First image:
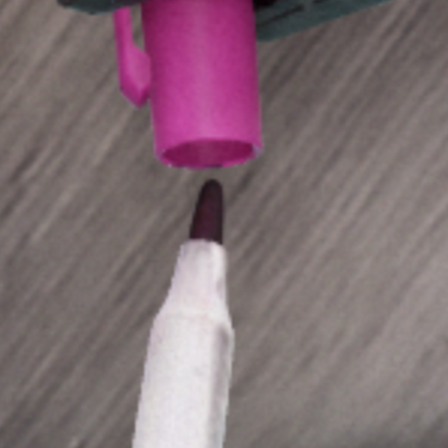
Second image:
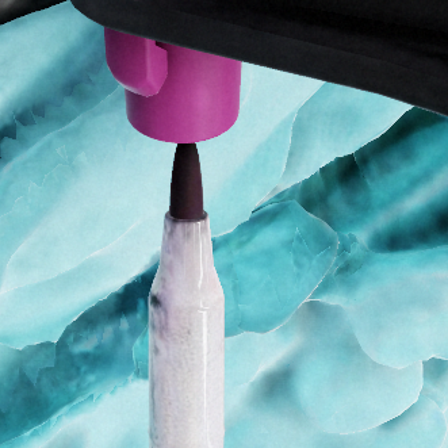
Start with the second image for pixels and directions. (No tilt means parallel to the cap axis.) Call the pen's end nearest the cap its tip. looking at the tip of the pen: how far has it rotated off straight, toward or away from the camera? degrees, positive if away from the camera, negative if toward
+16°
